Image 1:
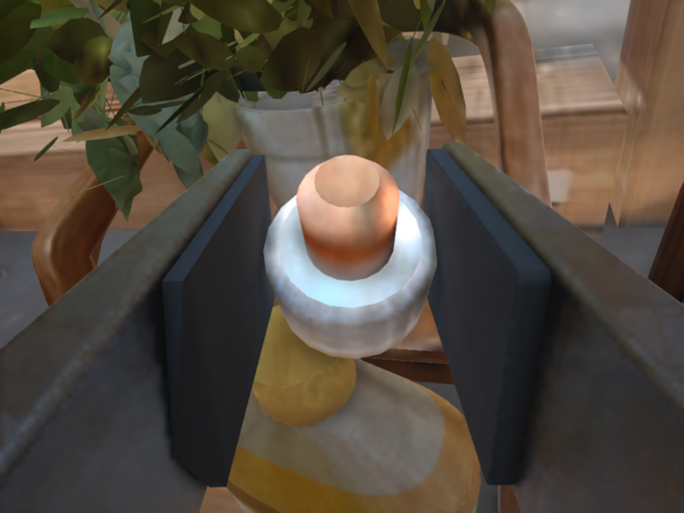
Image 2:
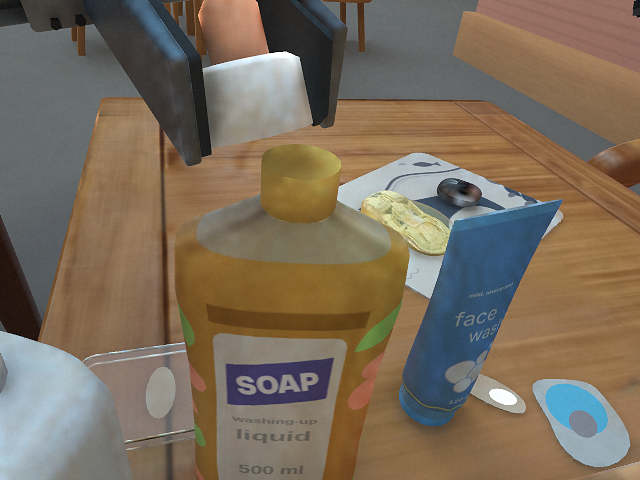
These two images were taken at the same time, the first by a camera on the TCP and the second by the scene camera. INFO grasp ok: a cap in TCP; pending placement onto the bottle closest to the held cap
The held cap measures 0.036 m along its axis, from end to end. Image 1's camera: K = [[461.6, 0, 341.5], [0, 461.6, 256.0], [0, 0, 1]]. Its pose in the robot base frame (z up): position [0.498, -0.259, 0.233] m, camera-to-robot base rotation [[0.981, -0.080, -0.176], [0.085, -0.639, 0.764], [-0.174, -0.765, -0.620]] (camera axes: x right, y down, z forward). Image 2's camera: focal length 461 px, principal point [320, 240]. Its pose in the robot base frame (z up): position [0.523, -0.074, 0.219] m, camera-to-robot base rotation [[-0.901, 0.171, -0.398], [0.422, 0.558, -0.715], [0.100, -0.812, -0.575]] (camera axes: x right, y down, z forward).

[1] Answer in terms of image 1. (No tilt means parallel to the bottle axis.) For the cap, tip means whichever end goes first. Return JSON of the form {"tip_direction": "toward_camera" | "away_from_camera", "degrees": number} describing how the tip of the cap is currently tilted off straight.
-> {"tip_direction": "away_from_camera", "degrees": 24}
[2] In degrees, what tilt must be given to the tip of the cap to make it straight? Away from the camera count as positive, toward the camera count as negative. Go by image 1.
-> -24°
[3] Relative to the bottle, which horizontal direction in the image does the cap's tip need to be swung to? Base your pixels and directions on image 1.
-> Right
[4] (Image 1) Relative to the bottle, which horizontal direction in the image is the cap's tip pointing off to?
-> Left
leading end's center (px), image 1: [351, 286]
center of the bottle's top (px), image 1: [291, 339]
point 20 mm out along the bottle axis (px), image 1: [267, 273]
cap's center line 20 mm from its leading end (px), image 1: [349, 238]
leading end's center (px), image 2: [259, 134]
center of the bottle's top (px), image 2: [301, 160]
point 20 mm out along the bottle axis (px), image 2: [307, 97]
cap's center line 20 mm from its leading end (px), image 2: [240, 58]
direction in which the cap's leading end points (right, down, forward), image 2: [0.21, 0.92, 0.32]
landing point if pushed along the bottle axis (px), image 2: [258, 171]
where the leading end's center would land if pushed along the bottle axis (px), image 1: [360, 323]
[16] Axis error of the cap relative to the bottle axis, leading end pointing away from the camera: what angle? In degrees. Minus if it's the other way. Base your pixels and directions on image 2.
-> -17
